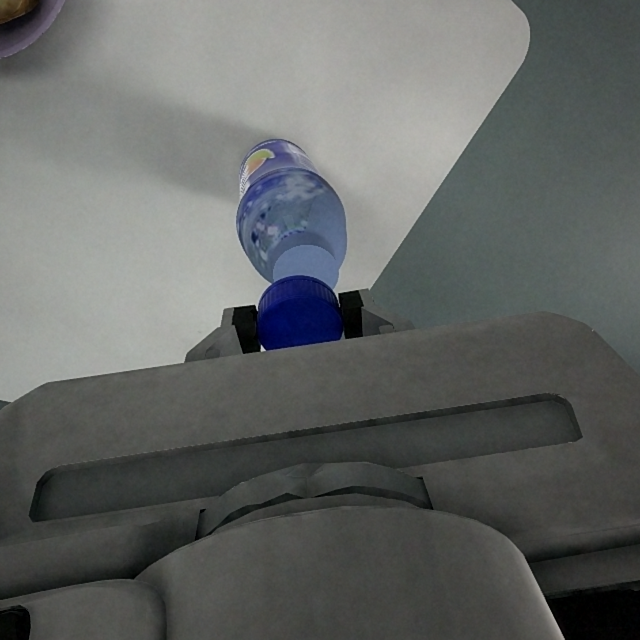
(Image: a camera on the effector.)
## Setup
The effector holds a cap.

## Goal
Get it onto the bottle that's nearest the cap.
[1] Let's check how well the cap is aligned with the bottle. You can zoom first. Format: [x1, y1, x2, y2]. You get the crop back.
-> [190, 210, 360, 380]
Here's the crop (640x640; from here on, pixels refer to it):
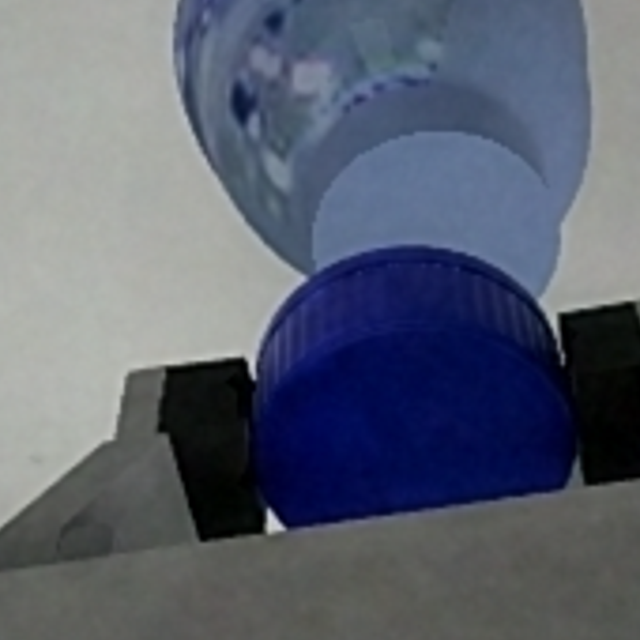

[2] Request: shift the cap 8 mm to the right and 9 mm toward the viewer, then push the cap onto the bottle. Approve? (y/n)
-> No. Swing the cap's tail end 3 degrees to the right, pivoting on its leading end. Then make that move, and push it straight on.

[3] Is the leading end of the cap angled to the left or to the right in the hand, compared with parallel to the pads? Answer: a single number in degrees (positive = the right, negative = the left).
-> -1
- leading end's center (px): [409, 379]
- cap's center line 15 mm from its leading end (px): [417, 446]
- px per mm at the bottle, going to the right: 7.2
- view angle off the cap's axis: 34 degrees
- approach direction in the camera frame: [-0.16, -0.56, 0.81]
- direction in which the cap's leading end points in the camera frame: [-0.11, -0.57, 0.81]
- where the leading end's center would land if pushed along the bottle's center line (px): [395, 314]
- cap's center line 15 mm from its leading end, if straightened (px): [423, 445]
